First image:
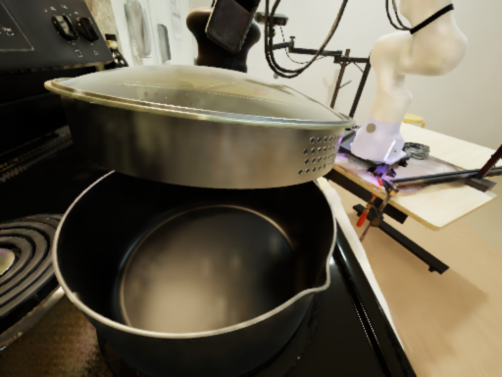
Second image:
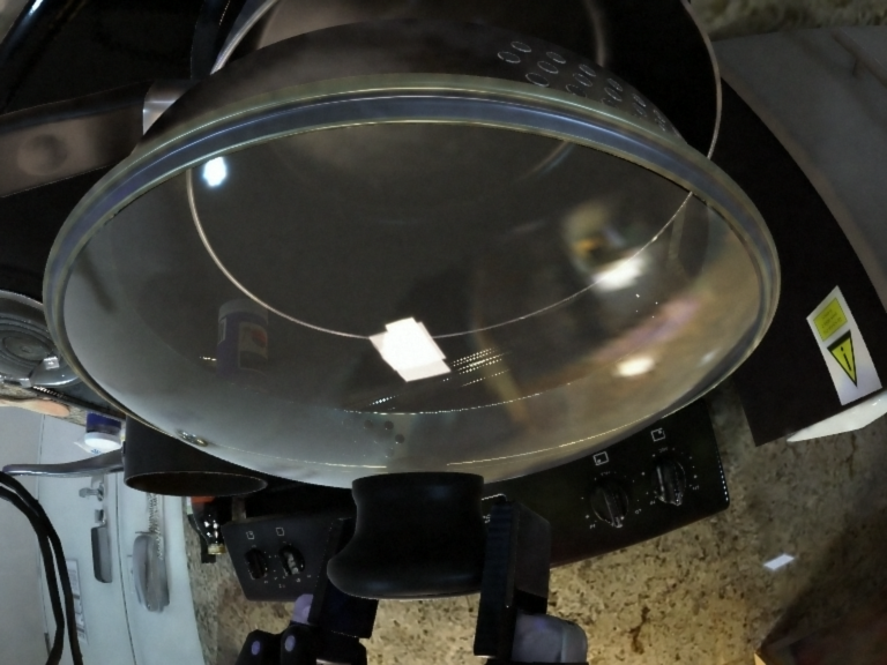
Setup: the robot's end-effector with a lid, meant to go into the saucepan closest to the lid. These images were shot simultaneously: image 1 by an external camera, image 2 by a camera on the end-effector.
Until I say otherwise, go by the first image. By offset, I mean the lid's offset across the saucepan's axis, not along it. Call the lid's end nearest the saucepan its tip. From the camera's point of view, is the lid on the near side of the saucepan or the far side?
The far side.
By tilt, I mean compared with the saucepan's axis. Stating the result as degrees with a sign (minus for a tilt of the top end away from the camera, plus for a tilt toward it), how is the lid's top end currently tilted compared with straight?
-7°
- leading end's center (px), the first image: (218, 137)
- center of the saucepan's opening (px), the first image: (210, 195)
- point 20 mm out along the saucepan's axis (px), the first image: (209, 175)
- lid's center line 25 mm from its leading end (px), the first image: (220, 107)
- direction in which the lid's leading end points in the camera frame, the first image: [-0.13, 0.89, 0.44]
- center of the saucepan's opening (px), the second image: (482, 205)
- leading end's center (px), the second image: (412, 324)
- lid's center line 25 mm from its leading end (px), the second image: (414, 395)
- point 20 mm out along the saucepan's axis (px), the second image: (497, 245)
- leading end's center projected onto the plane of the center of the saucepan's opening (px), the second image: (394, 237)
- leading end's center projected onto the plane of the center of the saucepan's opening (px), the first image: (219, 174)
